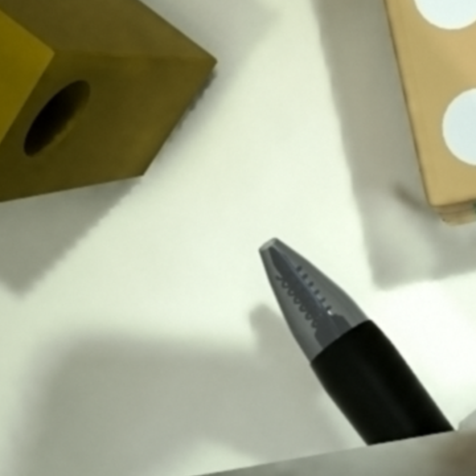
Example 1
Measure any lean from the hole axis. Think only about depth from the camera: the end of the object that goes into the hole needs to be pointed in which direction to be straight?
Toward the camera
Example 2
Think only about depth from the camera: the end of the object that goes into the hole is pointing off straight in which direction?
Away from the camera
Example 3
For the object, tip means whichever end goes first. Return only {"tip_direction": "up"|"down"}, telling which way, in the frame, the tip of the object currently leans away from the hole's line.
{"tip_direction": "up"}
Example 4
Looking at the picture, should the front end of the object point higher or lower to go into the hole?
lower
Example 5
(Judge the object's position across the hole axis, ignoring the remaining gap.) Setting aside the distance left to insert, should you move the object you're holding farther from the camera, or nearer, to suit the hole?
Nearer
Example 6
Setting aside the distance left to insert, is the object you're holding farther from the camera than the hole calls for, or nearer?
Farther
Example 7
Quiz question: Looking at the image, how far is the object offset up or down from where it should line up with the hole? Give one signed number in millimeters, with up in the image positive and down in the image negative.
+4 mm
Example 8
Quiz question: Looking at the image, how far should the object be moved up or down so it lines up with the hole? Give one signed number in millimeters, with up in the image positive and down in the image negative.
-4 mm
